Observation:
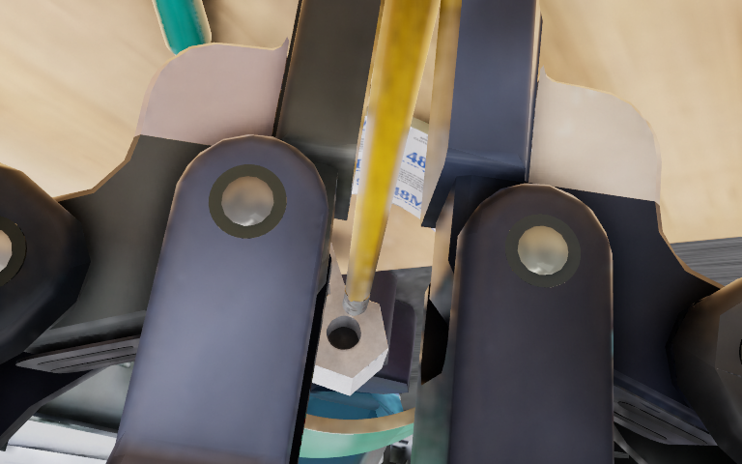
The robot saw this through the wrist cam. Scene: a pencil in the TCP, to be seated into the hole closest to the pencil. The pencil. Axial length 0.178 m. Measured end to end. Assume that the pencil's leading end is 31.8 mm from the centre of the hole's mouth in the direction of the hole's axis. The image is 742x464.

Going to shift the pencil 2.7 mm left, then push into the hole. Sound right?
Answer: Yes. It's already straight, so go ahead.
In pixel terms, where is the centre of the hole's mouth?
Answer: (344, 332)
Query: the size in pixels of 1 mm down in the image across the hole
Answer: 2.8
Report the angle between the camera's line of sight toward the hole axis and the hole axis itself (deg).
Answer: 14°
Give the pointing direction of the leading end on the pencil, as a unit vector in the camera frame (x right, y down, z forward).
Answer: [-0.07, 0.38, 0.92]
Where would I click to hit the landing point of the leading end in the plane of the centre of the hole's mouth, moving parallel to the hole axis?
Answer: (351, 329)
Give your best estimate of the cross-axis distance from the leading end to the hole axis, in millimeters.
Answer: 3.0 mm
